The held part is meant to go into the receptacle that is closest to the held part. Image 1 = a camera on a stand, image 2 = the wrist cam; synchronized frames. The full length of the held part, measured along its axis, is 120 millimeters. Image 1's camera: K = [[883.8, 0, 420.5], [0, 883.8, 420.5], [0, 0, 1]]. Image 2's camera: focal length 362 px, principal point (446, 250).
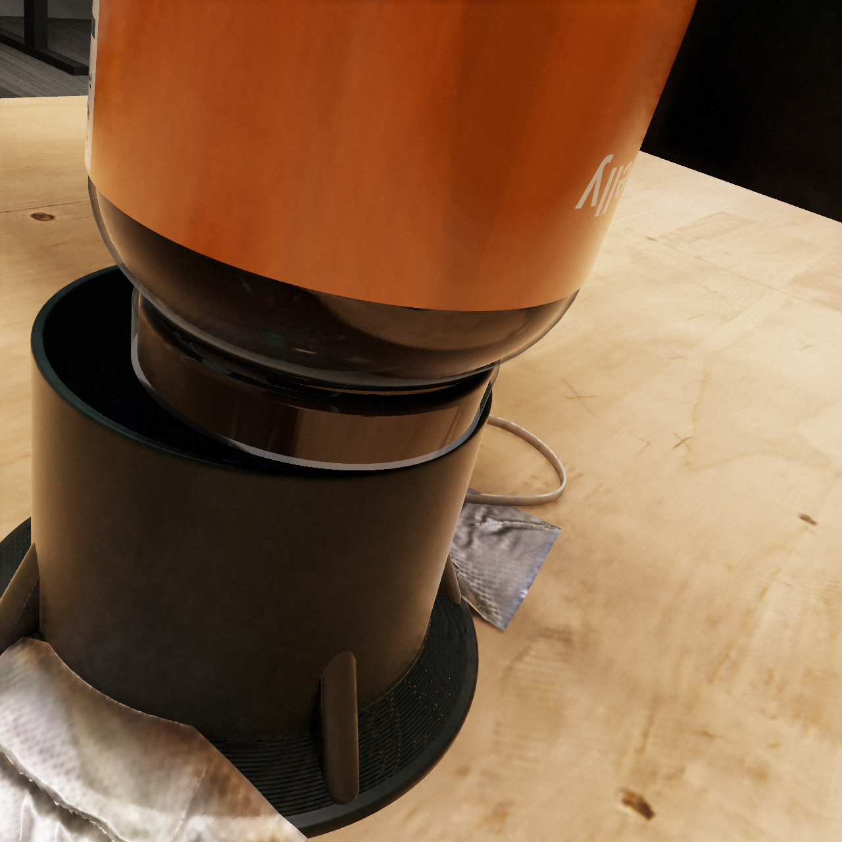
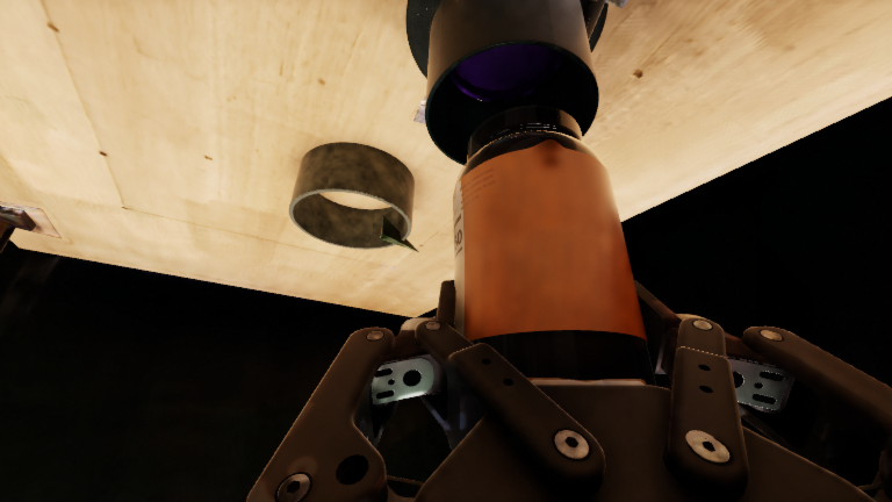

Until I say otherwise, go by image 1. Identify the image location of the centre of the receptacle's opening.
(275, 344)
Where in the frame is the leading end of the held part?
(313, 367)
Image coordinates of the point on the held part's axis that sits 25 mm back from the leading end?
(342, 221)
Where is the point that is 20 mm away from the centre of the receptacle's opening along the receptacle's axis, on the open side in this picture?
(291, 238)
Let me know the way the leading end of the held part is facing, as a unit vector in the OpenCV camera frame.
[-0.23, 0.84, 0.50]
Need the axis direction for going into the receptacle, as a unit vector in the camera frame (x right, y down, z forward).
[-0.21, 0.84, 0.50]
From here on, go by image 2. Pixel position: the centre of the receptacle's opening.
(508, 120)
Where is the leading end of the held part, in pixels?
(522, 149)
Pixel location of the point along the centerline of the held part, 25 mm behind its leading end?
(527, 190)
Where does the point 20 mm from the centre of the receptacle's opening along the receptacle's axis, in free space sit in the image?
(511, 153)
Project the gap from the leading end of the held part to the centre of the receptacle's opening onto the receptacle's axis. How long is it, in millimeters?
4.7 mm
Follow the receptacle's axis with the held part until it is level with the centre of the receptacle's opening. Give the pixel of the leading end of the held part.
(522, 141)
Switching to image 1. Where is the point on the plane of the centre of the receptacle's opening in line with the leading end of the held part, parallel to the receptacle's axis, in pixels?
(308, 392)
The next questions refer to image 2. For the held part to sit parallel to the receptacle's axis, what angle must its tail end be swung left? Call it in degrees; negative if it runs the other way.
1
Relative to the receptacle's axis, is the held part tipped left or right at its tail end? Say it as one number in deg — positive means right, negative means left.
1
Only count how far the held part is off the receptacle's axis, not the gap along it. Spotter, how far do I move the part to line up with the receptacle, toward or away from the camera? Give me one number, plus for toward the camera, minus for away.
+15.8 mm
